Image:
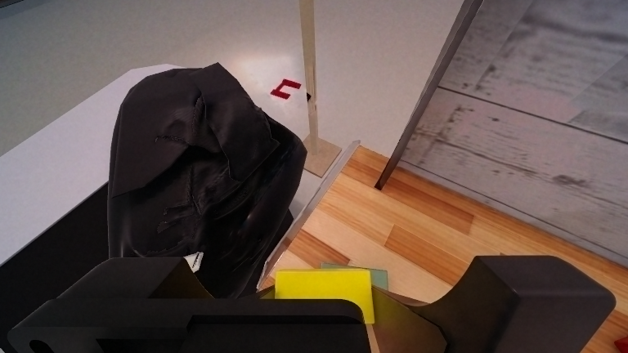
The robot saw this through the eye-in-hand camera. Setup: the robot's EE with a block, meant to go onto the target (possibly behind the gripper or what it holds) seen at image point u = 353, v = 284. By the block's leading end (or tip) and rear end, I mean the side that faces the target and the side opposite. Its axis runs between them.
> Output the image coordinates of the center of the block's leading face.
(322, 290)

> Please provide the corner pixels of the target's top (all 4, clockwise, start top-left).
(320, 261), (387, 270), (389, 309), (316, 299)

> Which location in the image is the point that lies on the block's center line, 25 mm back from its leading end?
(323, 295)

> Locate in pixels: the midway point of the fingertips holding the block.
(321, 288)

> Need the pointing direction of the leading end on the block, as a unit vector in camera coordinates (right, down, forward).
[0.02, 0.37, 0.93]

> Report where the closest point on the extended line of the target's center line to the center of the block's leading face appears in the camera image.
(358, 280)

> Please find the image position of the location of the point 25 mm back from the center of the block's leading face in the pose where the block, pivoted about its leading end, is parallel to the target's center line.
(322, 287)

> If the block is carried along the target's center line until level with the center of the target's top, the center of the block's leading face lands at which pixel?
(323, 292)

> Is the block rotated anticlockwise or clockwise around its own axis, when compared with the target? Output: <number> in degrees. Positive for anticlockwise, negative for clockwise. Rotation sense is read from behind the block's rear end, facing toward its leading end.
7.0

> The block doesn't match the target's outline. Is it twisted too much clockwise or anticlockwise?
anticlockwise

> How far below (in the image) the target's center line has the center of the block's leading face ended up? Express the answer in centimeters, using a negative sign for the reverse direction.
0.6

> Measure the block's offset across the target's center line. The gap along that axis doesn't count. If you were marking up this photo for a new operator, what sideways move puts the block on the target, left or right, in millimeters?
Right, 27 mm

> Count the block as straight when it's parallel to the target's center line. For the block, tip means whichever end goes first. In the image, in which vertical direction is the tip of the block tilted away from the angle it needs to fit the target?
Up

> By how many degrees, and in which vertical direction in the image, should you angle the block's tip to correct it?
9.8° down
